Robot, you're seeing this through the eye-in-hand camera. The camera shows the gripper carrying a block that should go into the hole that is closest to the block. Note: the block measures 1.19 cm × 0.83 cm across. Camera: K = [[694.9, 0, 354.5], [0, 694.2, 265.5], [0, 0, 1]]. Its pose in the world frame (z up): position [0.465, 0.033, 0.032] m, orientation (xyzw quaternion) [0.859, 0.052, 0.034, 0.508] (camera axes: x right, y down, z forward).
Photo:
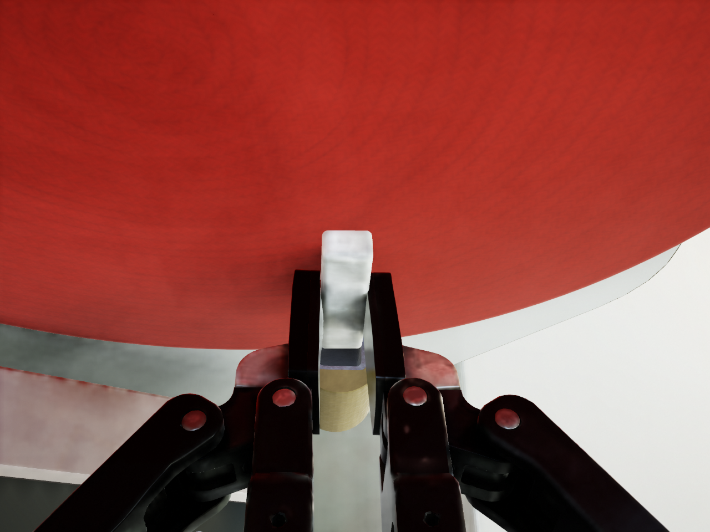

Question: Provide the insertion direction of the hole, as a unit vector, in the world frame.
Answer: [0.07, -1.00, 0.00]

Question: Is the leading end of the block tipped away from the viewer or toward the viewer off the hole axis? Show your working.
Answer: If it were straight, the block would be seen about 23° from end-on
It's seen about 28° from end-on
Its tail end leans 28 - 23 = 5° away from the viewer, so its leading end points toward the viewer
Final answer: Toward

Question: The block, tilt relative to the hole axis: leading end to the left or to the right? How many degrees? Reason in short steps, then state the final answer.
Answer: Leading end at (340, 337)
30 mm back along its center line: (344, 282)
If it were straight, that would be at (345, 290)
The difference has a component of 1.9 px to the left
At about 3.96 px/mm, that's 1.9 / 3.96 = 0.5 mm
Its tail end leans asin(0.5 / 30) = 1° that way, so its leading end points to the right
Final answer: 1° right

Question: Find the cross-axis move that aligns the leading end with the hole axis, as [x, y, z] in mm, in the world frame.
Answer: [0.5, 0.0, -3.2]

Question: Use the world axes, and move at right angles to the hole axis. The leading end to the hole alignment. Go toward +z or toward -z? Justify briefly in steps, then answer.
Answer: Move to the right ≈ 0.2 mm, along [0.99, 0.07, 0.09]
Move away from the viewer ≈ 3.2 mm, along [0.09, 0.01, -1.00]
z: 0.2 × 0.09 + 3.2 × -1.0 = -3.2 mm
Final answer: -z

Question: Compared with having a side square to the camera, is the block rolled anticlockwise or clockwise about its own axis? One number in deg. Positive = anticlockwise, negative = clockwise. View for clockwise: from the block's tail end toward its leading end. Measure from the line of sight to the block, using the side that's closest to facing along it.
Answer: 5

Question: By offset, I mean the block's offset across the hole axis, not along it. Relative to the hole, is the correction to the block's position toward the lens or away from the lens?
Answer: Away from the lens

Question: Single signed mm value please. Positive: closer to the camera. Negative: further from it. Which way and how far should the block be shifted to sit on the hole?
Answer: -3.2

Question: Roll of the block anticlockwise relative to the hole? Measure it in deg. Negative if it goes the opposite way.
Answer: 2

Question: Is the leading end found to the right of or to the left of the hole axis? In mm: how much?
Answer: 0.2 mm left

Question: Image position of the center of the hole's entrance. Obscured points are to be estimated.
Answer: (340, 351)

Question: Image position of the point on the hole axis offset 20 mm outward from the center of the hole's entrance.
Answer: (342, 325)

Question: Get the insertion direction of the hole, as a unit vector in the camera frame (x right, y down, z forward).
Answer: [-0.06, 0.48, 0.87]

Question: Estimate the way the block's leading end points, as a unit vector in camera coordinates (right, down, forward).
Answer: [-0.05, 0.55, 0.83]

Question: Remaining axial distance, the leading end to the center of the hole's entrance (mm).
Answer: 18.6 mm

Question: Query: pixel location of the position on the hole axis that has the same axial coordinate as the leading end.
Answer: (342, 327)

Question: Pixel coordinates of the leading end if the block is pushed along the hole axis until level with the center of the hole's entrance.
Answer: (338, 360)

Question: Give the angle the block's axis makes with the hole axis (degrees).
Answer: 5
